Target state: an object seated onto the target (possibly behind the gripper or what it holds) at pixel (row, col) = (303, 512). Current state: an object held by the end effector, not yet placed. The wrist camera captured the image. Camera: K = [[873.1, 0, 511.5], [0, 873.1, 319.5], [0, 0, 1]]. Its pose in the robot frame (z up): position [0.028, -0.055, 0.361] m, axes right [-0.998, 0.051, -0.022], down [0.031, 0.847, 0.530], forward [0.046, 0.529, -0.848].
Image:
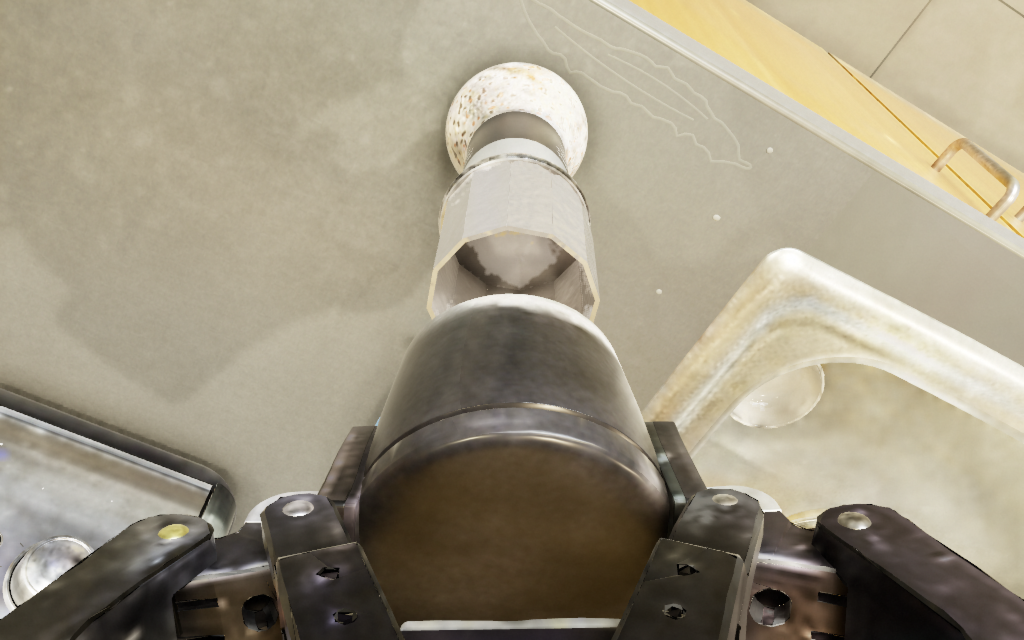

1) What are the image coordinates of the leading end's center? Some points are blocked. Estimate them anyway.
x=510, y=386

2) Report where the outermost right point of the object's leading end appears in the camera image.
x=621, y=389

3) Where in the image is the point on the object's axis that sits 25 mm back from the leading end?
x=510, y=461

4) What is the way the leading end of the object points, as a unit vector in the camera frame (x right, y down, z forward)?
[0.00, -0.54, 0.84]

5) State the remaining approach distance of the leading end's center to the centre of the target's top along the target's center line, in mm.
54.7 mm

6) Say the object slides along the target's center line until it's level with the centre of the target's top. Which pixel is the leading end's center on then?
x=514, y=270

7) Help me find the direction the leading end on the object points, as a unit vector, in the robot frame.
[0.02, -0.01, -1.00]

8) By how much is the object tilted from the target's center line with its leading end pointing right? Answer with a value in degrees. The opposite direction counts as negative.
-1

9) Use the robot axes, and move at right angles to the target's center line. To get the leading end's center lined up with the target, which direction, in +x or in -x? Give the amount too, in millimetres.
1.2 mm +x

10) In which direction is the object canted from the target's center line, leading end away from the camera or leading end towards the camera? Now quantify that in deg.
1° towards

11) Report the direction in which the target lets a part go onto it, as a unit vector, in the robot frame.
[0.00, 0.00, -1.00]

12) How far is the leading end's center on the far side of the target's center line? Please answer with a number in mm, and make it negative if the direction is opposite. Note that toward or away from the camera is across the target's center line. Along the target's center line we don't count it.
-11.0

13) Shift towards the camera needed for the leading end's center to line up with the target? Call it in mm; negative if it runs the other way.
-11.0
